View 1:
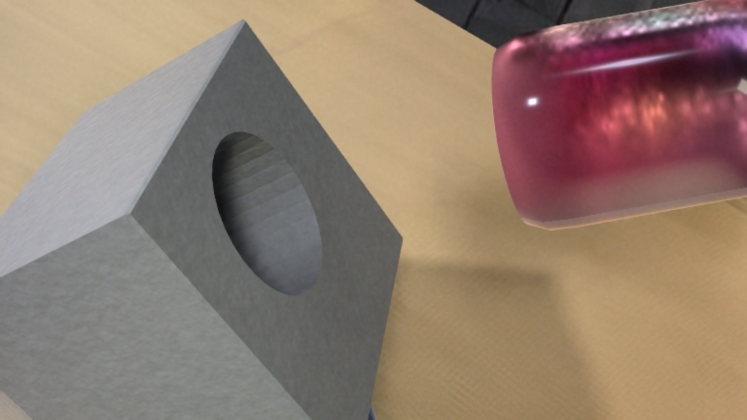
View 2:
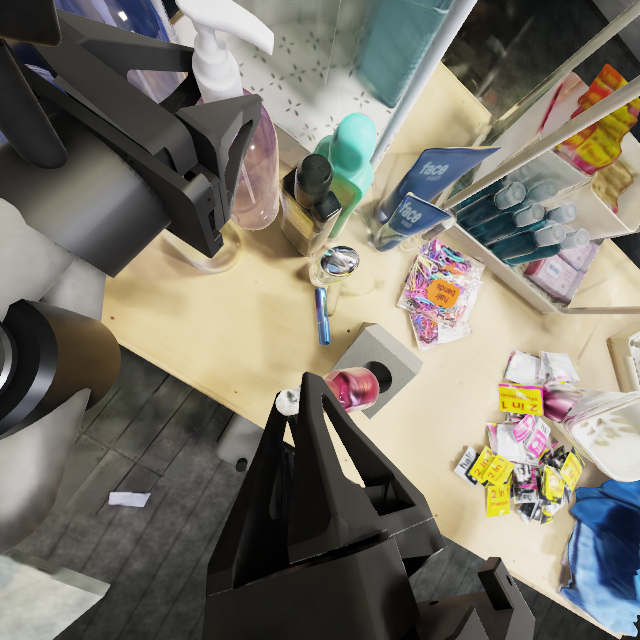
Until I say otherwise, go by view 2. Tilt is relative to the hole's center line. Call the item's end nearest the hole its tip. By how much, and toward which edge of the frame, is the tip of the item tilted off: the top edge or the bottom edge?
11.2° toward the bottom edge
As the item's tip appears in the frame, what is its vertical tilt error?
Tip tilted down
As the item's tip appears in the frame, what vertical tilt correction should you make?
Tip tilted up
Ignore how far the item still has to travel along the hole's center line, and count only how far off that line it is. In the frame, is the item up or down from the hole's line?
It's up from the line in the frame.
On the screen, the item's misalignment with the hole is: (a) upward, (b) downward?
(a) upward
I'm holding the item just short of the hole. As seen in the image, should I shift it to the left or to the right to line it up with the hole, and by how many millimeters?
To the left, 5.5 mm
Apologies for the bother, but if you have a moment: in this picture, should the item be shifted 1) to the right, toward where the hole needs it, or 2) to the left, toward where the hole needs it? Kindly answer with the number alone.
2
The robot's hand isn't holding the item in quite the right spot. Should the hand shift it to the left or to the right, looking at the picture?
It should shift it to the left.
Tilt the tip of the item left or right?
Left
